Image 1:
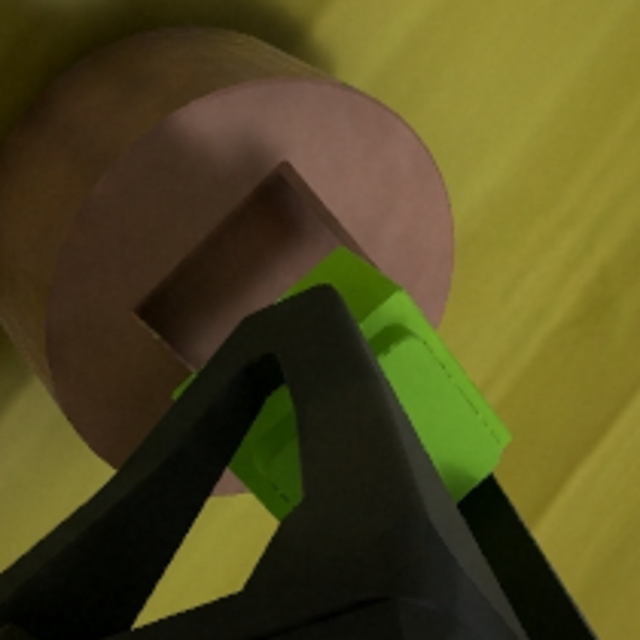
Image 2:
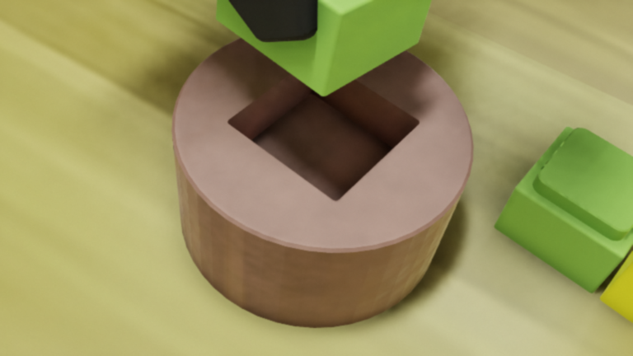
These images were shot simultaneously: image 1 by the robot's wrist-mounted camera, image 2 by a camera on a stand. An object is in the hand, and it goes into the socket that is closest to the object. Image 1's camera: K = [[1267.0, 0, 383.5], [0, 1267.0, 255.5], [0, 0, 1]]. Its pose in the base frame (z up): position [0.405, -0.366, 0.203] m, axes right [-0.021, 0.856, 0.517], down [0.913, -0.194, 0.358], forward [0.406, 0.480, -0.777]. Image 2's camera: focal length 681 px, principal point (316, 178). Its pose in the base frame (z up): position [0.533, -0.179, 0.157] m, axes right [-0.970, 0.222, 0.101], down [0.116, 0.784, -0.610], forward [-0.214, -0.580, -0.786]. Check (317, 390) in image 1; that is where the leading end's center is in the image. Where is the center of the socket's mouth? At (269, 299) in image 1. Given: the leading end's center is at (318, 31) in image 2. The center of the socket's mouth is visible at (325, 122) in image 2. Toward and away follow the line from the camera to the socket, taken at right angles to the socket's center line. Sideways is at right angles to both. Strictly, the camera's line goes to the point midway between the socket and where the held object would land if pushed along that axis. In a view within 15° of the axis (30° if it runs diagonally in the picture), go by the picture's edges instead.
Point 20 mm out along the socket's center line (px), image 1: (329, 350)
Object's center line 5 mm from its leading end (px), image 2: (322, 11)
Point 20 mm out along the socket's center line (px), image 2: (335, 60)
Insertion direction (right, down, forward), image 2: [-0.10, 0.61, 0.79]
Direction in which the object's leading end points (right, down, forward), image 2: [-0.16, 0.68, 0.71]
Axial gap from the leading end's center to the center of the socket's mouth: 25 mm
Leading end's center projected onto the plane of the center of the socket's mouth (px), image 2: (308, 109)
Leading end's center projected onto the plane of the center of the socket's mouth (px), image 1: (244, 323)
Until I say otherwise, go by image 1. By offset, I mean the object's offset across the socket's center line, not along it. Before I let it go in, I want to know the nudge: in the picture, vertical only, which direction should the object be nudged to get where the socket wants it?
Up
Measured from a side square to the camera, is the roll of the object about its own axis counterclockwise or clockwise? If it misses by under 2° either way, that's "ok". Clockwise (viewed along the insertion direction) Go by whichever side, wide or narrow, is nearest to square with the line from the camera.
Clockwise
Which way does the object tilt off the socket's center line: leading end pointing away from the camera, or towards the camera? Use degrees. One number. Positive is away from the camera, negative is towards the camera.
6.9
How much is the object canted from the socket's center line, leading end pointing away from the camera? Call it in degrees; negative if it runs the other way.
6.9
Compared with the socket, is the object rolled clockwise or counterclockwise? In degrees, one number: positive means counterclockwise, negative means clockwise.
-3.9
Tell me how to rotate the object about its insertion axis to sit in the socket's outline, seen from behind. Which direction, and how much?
Counterclockwise, 3.9 degrees
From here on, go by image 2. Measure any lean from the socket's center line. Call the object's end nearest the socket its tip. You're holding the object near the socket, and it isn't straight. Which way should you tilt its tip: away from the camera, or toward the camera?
away
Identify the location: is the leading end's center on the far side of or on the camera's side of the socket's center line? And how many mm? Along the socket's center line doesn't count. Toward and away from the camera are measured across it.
Far side, 3 mm
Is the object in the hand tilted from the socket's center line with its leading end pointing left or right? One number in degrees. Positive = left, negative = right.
2.8
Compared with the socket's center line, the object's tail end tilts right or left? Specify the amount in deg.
Right, 2.8°
